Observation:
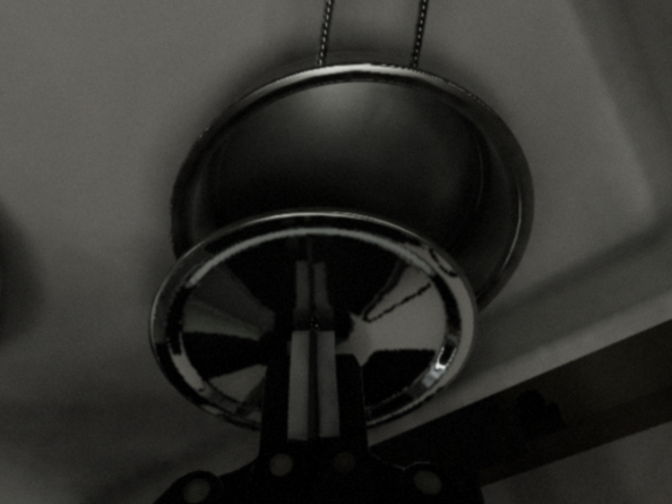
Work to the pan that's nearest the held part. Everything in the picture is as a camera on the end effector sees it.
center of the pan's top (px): [353, 243]
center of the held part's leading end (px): [315, 337]
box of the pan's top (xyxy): [168, 63, 534, 362]
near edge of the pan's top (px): [346, 61]
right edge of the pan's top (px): [533, 230]
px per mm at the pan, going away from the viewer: 2.9
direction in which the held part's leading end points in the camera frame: [-0.05, -0.64, 0.77]
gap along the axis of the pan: 0.0019 m
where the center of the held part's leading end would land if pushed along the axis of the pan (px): [315, 333]
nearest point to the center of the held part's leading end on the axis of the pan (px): [354, 247]
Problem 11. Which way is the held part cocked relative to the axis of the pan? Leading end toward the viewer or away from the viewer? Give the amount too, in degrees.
1° toward
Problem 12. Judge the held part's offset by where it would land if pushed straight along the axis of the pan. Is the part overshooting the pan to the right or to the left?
left
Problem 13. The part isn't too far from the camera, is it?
Yes, it is.
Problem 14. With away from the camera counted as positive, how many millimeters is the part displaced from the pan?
34.2 mm
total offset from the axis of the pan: 0.0366 m
